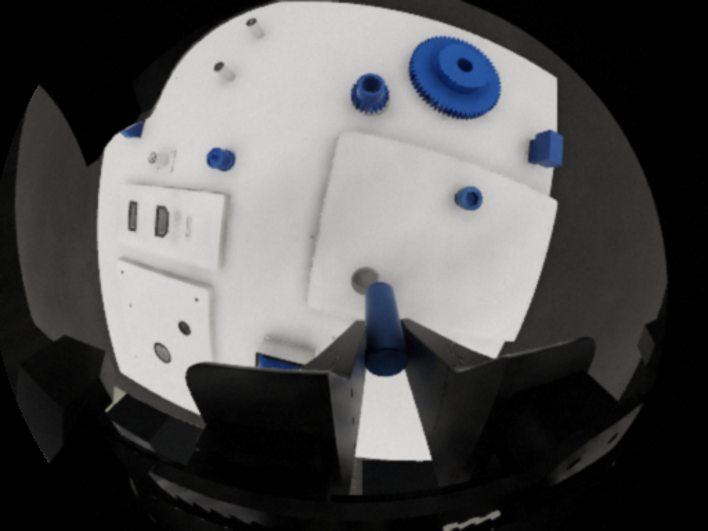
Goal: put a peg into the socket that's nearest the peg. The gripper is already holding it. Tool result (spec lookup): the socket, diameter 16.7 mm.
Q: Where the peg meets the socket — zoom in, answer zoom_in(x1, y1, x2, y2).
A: zoom_in(310, 230, 450, 370)
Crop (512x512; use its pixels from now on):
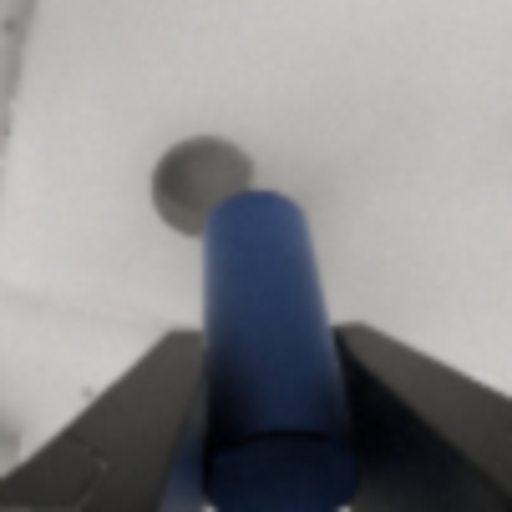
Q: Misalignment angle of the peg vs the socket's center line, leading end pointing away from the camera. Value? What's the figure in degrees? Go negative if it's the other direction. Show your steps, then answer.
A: Leading end at x=256, y=236
30 mm back along its center line: x=269, y=366
If it were straight, that would be at x=275, y=325
The difference has a component of 41.5 px further from the camera
At about 7.48 px/mm, that's 41.5 / 7.48 = 5.5 mm
Its rear end leans asin(5.5 / 30) = 11° that way, so its leading end points nearer to the camera
Final answer: -11
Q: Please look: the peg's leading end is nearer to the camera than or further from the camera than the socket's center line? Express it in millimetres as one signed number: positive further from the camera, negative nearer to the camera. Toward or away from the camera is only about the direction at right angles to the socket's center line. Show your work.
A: Leading end at x=256, y=236, socket at x=204, y=188
Gap along the axis ≈ 12.2 mm
Pushed straight in, it lands at x=250, y=209
Its miss has a component of 27.9 px further from the camera
Scale that way ≈ 5.99 px/mm
Offset = 27.9 / 5.99 = 4.7 mm
Final answer: 4.7
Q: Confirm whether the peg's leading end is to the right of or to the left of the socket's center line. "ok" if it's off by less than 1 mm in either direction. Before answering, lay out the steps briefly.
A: Leading end at x=256, y=236, socket at x=204, y=188
Gap along the axis ≈ 12.2 mm
Pushed straight in, it lands at x=250, y=209
Its miss has a component of 41.8 px to the right
Scale that way ≈ 6.37 px/mm
Offset = 41.8 / 6.37 = 6.6 mm
Final answer: right
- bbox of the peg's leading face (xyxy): [201, 188, 311, 281]
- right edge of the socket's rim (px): x=258, y=180
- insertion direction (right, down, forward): [0.02, -0.24, 0.97]
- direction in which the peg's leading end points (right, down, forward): [0.03, -0.42, 0.91]
